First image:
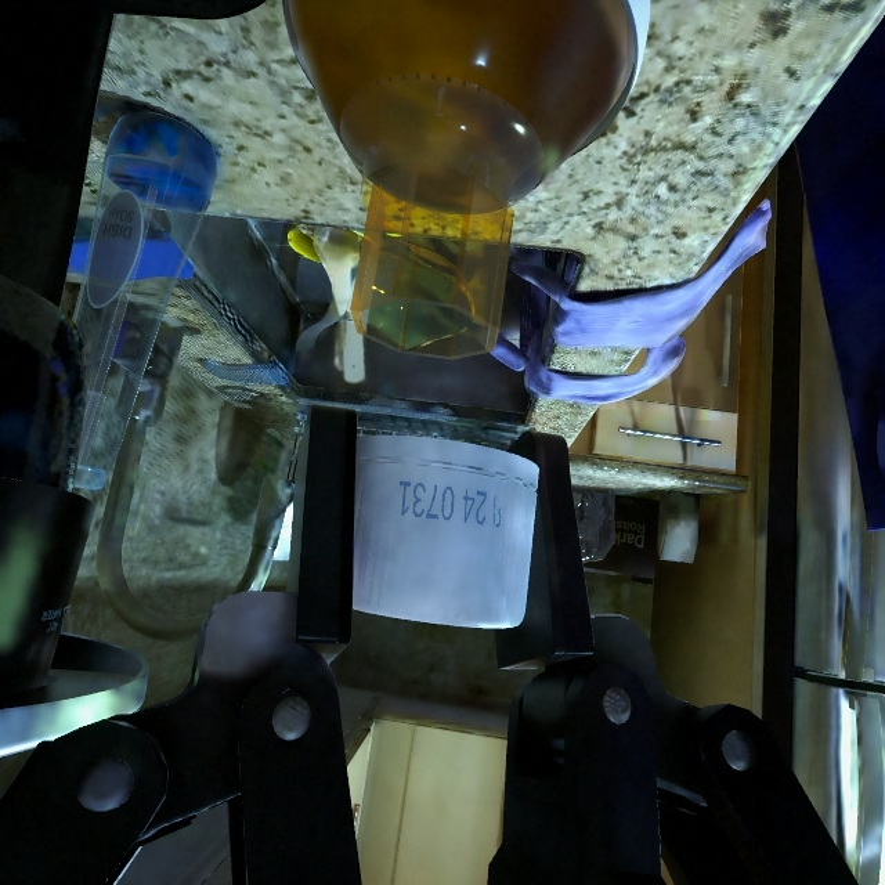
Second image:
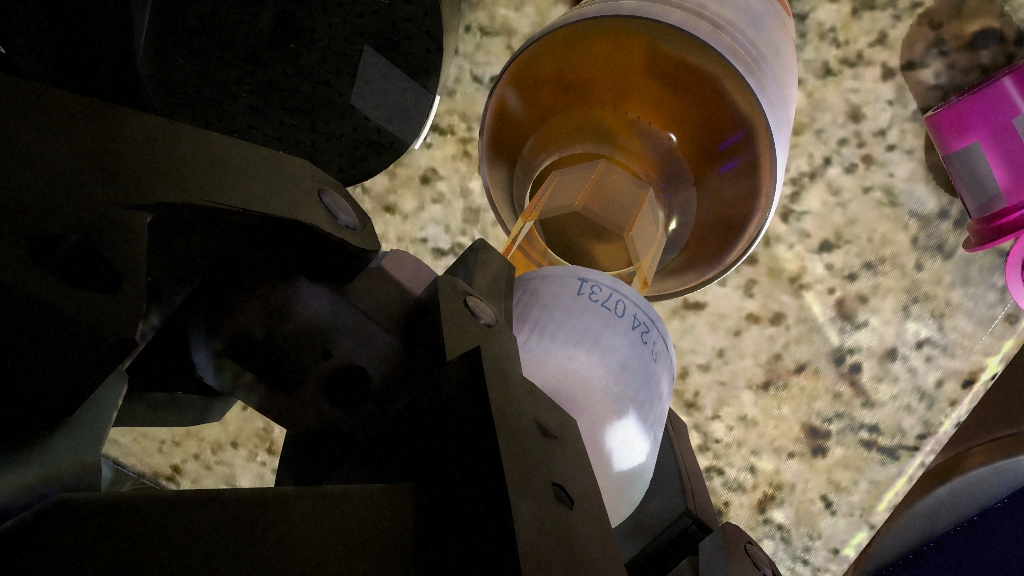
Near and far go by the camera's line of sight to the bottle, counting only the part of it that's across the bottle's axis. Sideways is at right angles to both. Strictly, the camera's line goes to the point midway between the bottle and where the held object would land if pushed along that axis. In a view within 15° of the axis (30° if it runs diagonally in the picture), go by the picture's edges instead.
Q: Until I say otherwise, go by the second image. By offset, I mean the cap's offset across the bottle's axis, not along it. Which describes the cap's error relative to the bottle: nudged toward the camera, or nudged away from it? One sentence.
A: It's nudged away from the camera.
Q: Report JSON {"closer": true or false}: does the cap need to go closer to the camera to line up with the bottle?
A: {"closer": true}
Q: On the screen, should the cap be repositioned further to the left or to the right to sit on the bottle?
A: It should be repositioned further to the left.
